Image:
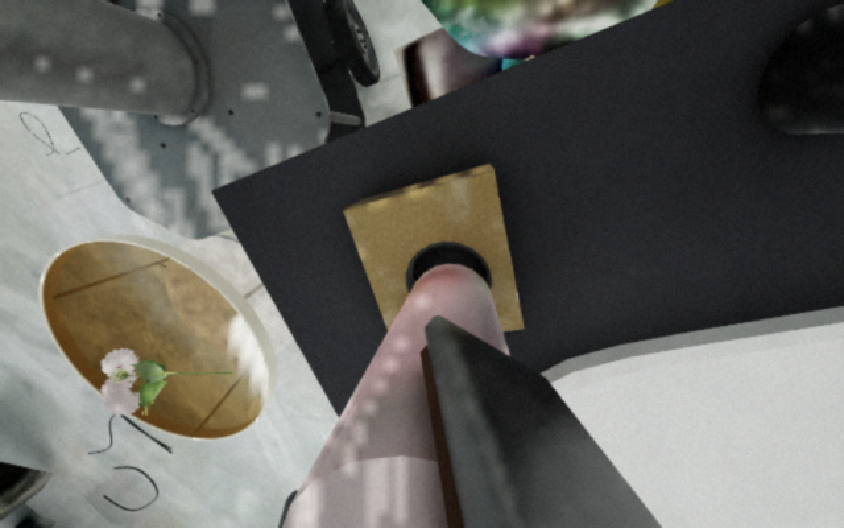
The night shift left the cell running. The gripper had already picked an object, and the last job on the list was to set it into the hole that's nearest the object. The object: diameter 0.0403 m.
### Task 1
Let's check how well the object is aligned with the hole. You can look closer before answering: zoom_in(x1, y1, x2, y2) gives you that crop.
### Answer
zoom_in(240, 38, 730, 528)
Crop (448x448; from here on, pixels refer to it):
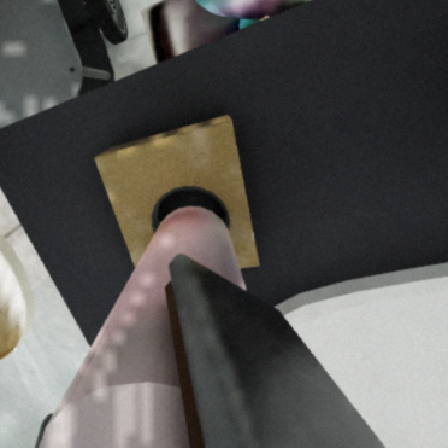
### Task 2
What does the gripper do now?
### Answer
Tilt the object's rear end 11° farther from the camera, pivoting on its leading end. Move the object 3 mm left and 7 mm closer to the camera. Then slide it straight in.
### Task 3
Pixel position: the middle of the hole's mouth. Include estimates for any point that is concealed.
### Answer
x=189, y=223
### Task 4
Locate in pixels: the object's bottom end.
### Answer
x=192, y=242
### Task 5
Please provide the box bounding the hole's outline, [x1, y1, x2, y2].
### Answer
[154, 188, 226, 254]
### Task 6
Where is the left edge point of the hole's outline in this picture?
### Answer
x=154, y=218
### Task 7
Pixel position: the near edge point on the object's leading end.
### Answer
x=197, y=206
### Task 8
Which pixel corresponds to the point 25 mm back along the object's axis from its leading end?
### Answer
x=190, y=260
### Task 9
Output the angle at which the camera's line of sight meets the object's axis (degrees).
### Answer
19
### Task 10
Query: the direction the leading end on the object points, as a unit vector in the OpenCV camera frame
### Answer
[0.13, -0.20, 0.97]
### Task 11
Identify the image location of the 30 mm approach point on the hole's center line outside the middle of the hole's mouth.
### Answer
x=185, y=251
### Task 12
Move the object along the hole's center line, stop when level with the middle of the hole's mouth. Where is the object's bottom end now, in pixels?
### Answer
x=193, y=234
